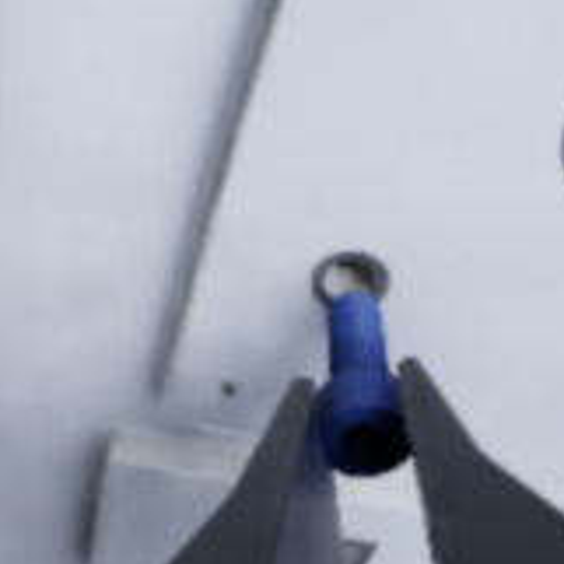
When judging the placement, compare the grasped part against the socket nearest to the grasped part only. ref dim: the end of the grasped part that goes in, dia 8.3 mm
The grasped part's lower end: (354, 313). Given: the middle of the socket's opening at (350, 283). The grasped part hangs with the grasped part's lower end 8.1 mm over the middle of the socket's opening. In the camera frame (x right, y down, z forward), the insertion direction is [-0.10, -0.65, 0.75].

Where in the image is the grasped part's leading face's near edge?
(351, 291)

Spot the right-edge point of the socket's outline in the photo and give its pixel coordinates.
(378, 280)

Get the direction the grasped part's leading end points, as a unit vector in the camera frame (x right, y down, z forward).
[-0.09, -0.60, 0.80]

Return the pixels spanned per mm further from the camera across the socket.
4.9

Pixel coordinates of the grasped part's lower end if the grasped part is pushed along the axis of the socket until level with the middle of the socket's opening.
(350, 281)

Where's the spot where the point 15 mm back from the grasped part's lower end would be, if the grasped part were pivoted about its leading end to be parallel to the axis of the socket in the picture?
(361, 382)

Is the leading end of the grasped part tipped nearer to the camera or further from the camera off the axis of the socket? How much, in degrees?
4 degrees further
